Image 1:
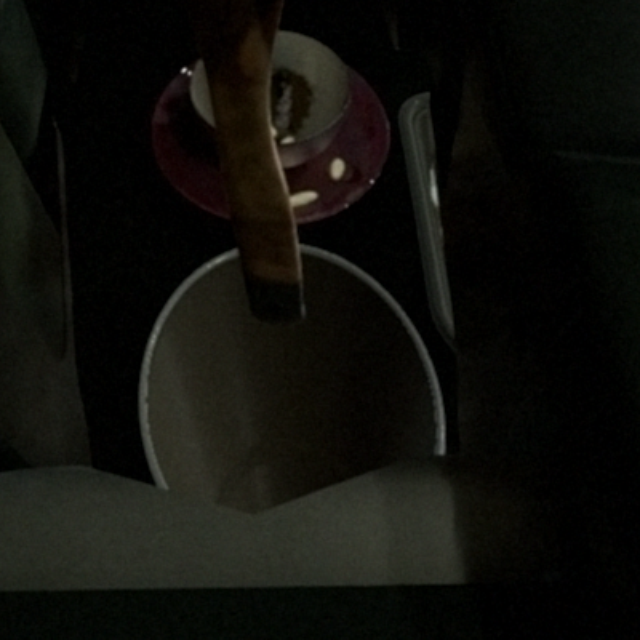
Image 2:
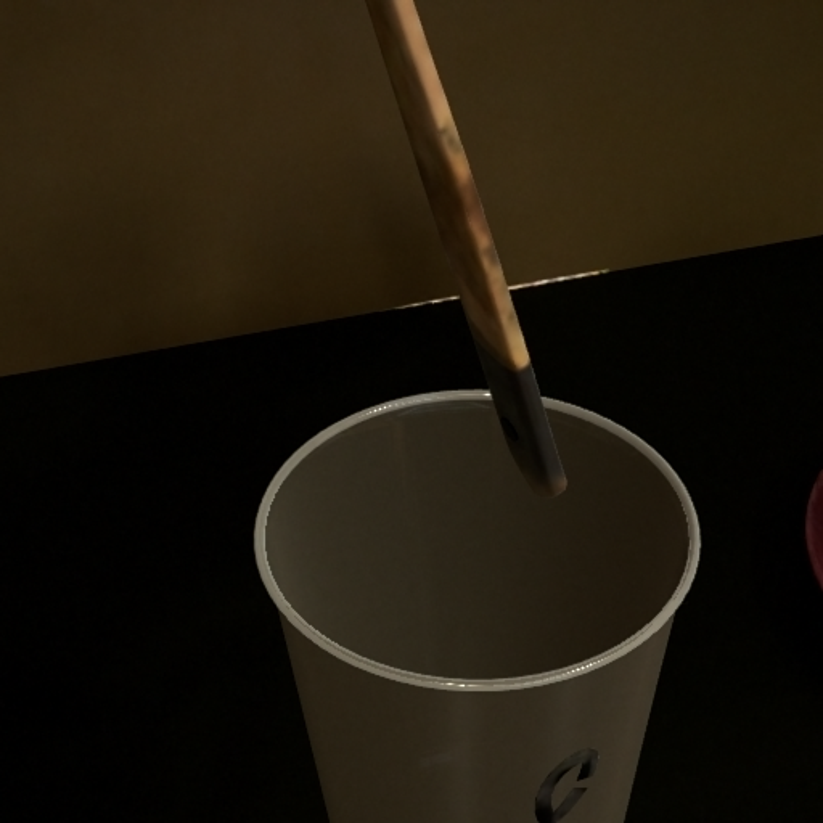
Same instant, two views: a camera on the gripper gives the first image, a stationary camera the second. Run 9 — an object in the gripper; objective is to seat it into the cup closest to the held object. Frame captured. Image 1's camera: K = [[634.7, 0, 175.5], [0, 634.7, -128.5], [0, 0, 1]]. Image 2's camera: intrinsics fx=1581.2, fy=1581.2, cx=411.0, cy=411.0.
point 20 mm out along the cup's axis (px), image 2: (476, 450)
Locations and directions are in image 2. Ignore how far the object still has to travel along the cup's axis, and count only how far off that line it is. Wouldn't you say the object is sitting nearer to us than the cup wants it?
No
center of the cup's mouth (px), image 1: (284, 380)
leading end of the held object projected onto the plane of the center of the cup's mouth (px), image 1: (281, 319)
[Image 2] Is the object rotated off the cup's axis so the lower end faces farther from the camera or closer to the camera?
farther
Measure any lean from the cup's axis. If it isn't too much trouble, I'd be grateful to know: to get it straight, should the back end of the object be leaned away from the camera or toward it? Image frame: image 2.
Away
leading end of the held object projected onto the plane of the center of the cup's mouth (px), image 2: (545, 488)
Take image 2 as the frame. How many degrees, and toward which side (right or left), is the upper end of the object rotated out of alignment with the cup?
13° to the left
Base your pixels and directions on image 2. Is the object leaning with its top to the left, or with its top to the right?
Top to the left
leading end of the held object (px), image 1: (281, 318)
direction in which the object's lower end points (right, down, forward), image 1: [0.14, 0.76, 0.63]
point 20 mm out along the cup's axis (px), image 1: (282, 343)
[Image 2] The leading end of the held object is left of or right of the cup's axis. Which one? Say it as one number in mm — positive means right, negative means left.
15.2
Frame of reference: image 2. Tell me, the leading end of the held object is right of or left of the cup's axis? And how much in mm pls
right, 15.2 mm
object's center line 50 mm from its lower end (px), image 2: (498, 328)
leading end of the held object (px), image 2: (545, 485)
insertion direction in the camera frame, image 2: [0.02, 0.79, 0.61]
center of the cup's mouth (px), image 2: (475, 520)
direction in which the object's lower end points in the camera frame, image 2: [0.25, 0.67, 0.70]
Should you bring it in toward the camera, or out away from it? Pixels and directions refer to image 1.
In toward the camera
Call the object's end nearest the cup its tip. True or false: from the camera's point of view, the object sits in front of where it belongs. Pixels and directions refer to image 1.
False
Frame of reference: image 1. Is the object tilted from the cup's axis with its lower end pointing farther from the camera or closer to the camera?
farther
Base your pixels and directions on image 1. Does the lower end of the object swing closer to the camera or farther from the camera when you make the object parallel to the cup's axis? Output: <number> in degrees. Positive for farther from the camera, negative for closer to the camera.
-16
